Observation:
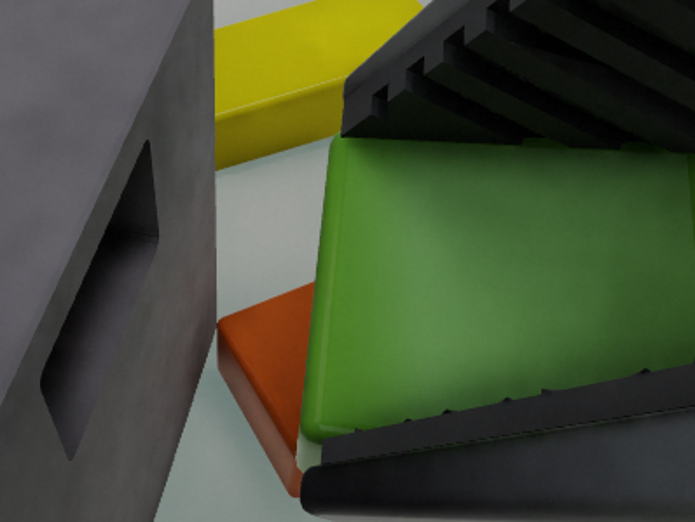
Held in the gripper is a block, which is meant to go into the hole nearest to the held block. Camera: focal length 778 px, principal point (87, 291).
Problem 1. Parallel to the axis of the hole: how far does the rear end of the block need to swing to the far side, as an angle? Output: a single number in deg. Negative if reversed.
-2
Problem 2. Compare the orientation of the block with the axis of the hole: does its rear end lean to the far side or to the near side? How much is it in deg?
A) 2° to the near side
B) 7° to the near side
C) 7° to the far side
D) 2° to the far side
D
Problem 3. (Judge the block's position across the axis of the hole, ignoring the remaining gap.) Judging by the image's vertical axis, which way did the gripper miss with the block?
Up
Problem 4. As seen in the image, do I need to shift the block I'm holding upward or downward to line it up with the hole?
downward
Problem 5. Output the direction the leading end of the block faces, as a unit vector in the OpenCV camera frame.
[-0.96, -0.10, 0.28]
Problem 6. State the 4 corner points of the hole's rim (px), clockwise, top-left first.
(148, 133), (159, 241), (70, 466), (37, 381)
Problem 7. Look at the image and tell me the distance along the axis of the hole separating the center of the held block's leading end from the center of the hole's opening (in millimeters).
19.1 mm
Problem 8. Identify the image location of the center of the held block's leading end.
(312, 304)
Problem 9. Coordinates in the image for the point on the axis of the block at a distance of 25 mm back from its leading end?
(620, 337)
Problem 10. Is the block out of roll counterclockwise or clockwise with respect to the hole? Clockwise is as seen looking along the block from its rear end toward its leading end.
Counterclockwise
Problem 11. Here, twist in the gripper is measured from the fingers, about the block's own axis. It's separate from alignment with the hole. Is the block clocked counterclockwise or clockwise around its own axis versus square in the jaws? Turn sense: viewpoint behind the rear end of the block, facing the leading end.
Counterclockwise
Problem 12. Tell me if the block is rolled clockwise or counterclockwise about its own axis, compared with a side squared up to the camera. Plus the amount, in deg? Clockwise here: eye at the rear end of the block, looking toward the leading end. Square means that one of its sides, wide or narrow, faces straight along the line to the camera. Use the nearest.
Clockwise, 22°
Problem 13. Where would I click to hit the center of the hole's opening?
(110, 298)
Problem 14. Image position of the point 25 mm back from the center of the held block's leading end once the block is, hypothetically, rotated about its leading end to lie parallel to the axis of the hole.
(619, 369)
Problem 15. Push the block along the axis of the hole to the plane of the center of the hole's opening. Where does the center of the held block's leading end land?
(119, 264)
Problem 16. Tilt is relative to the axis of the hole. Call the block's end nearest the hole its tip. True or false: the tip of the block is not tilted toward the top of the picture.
True
